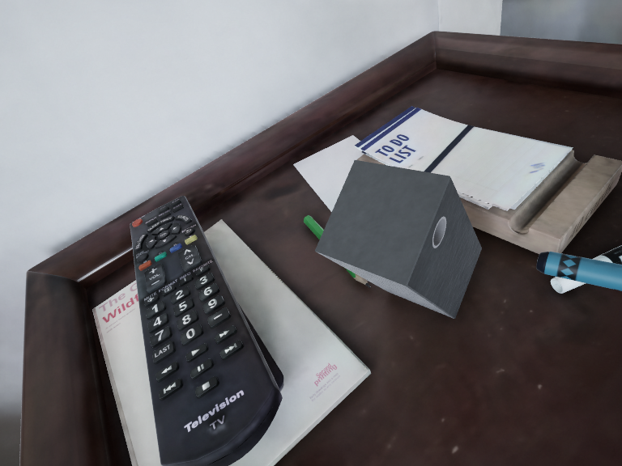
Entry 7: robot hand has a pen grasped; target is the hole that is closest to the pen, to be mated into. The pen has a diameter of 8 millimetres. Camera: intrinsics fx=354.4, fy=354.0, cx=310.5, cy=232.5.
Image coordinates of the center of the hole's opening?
[439, 232]
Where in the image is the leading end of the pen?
[537, 260]
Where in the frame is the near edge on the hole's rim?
[435, 231]
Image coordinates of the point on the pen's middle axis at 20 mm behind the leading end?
[611, 275]
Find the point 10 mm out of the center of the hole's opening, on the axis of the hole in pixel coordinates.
[466, 239]
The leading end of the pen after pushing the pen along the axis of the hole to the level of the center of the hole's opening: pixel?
[444, 235]
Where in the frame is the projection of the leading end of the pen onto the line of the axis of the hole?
[535, 258]
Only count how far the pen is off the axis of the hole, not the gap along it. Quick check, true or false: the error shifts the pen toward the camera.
False
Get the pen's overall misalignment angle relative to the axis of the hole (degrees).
4.6°
